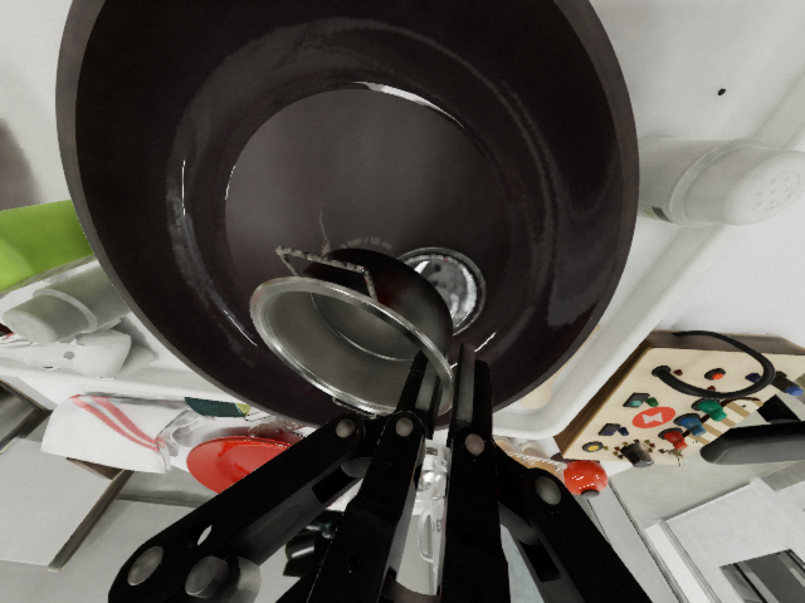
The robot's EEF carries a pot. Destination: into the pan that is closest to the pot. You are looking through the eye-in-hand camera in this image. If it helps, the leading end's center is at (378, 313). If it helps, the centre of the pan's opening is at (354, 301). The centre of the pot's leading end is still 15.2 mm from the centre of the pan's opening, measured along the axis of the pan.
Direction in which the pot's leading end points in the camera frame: [0.33, -0.66, 0.67]
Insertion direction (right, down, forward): [0.04, -0.53, 0.85]
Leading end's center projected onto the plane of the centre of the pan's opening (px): (381, 299)
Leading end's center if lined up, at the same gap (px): (349, 315)

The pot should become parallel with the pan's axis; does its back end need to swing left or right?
Right

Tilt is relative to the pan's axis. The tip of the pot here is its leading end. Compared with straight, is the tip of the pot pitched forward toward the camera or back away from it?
The tip is pitched forward toward the camera.

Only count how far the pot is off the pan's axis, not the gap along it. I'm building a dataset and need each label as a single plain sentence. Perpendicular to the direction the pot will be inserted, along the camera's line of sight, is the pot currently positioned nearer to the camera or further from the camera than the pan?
It is positioned nearer to the camera.
